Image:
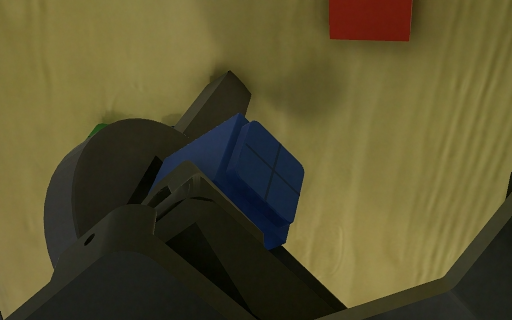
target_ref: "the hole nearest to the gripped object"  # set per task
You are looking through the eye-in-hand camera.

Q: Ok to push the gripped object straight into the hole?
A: Not yet. Turn the gripped object 4 deg clockwise, as seen from its rear end. Then push it straight in.
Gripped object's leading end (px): (183, 217)
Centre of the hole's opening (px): (172, 221)
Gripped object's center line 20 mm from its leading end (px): (222, 197)
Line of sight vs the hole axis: 47 deg
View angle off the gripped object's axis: 46 deg
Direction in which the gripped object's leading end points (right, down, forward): [-0.72, 0.39, 0.58]
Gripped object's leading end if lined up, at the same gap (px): (183, 216)
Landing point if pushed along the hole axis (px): (172, 222)
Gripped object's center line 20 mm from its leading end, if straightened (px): (223, 197)
